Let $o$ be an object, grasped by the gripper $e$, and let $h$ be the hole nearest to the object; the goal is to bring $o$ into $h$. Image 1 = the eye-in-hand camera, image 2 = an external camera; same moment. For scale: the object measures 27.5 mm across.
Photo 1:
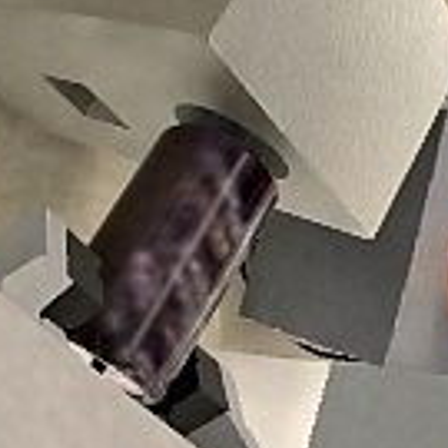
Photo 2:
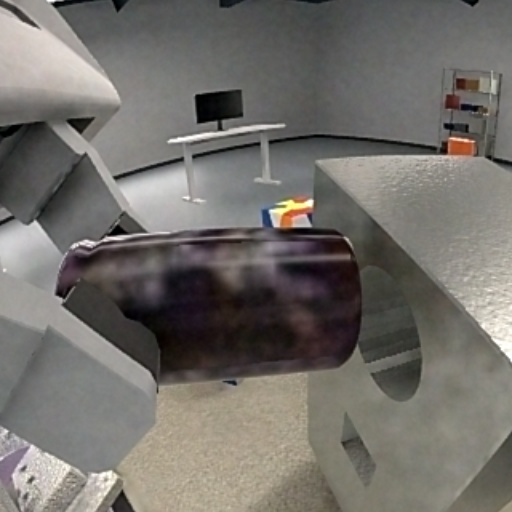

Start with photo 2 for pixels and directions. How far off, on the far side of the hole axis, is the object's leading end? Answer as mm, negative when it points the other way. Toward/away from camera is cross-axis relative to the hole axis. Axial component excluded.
-0.7

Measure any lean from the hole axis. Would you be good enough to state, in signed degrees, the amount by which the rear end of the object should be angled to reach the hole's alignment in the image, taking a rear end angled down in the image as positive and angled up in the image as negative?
+11°

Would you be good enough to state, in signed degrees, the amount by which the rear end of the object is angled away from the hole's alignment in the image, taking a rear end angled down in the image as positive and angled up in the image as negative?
-11°

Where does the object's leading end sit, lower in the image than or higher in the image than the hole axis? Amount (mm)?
higher, 9.4 mm

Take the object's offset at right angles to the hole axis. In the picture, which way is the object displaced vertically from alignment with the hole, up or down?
Up

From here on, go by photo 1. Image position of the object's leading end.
(221, 163)

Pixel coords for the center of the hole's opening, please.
(230, 142)

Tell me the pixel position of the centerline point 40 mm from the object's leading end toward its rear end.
(121, 326)

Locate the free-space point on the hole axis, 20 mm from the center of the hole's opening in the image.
(184, 220)

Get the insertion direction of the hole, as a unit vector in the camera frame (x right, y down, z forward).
[0.51, -0.82, 0.25]

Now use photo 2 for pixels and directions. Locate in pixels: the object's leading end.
(337, 298)

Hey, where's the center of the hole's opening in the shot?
(381, 335)

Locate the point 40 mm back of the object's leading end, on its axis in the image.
(128, 312)

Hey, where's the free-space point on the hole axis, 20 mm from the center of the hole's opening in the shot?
(289, 361)

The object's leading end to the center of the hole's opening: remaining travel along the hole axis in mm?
7.6 mm

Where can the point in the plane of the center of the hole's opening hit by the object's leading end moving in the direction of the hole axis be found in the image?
(372, 290)

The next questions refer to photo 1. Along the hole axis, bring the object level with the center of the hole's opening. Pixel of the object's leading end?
(239, 132)
